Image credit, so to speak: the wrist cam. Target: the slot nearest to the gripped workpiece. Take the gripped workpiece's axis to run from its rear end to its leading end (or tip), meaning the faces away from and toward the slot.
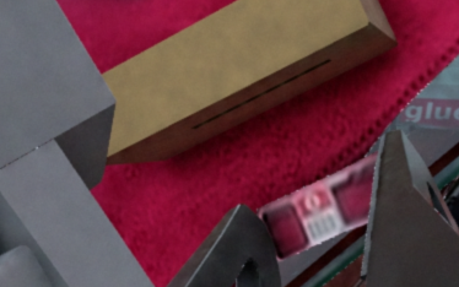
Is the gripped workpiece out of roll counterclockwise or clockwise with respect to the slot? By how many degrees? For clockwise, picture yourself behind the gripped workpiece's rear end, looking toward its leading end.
Counterclockwise, 4 deg
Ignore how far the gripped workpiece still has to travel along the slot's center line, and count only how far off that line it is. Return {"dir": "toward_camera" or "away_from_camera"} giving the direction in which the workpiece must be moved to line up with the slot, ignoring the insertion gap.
{"dir": "away_from_camera"}
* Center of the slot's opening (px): x=259, y=95
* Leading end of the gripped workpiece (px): x=323, y=175
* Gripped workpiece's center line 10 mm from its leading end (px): x=339, y=211
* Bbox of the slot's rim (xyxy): [189, 58, 332, 128]
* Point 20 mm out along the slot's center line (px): x=288, y=162
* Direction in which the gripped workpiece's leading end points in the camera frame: [-0.41, -0.90, 0.15]
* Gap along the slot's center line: 27.2 mm
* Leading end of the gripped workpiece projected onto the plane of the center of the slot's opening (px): x=282, y=80
